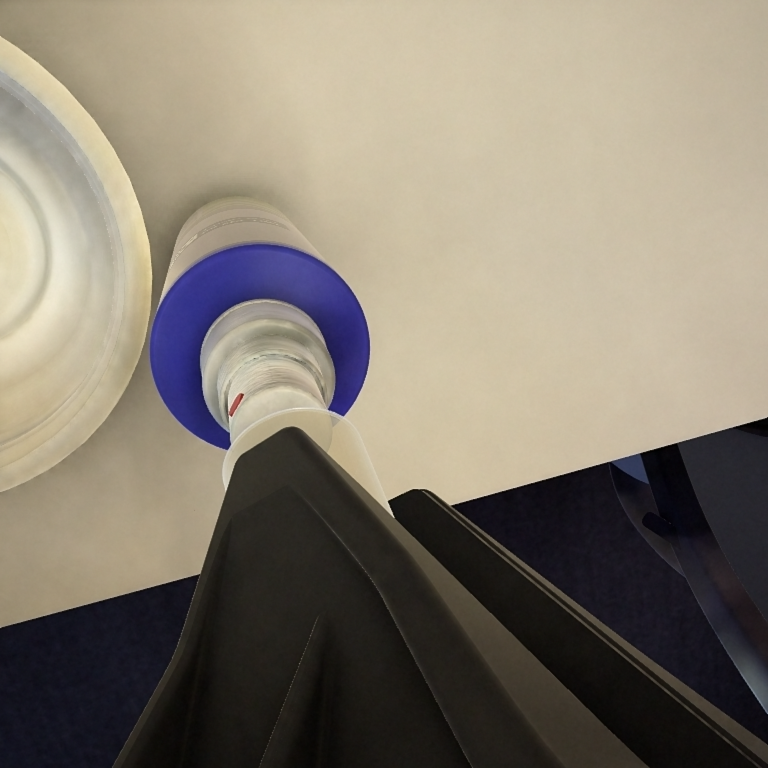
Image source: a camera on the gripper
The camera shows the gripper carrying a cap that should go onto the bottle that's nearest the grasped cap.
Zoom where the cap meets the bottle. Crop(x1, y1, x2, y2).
crop(140, 280, 390, 530)
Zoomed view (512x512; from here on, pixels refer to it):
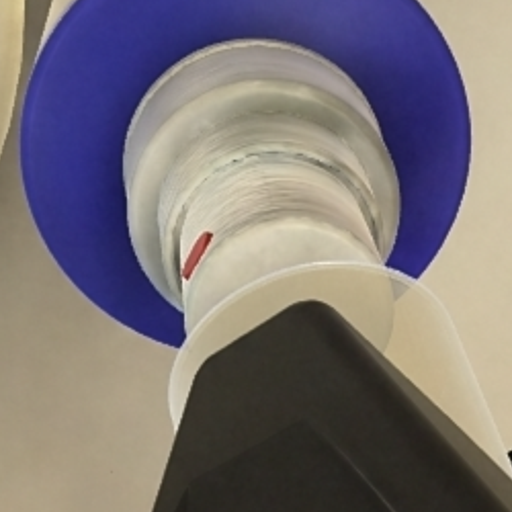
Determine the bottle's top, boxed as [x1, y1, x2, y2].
[185, 219, 396, 415]
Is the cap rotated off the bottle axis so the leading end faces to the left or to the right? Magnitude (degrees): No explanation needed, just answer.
left, 1.2°
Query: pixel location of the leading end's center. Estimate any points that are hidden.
(317, 378)
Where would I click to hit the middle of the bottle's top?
(292, 319)
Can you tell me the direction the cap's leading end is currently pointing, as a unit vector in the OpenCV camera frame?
[-0.29, -0.56, 0.77]
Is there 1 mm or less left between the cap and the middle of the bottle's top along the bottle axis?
no
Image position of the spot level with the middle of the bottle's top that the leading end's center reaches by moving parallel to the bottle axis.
(301, 321)
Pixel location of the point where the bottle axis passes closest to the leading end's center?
(306, 376)
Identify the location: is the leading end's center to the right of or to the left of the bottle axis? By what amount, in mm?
right, 0.7 mm
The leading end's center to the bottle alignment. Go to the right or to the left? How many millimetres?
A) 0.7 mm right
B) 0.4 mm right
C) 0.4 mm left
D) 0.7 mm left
D
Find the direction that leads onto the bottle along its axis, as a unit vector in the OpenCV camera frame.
[-0.22, -0.31, 0.92]
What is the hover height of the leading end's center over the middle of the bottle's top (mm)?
11.5 mm
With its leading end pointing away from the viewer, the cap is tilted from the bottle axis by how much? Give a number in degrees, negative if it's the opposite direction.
-17.2
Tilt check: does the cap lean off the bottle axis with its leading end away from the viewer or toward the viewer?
toward
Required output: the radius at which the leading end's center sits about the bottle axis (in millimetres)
0.8 mm
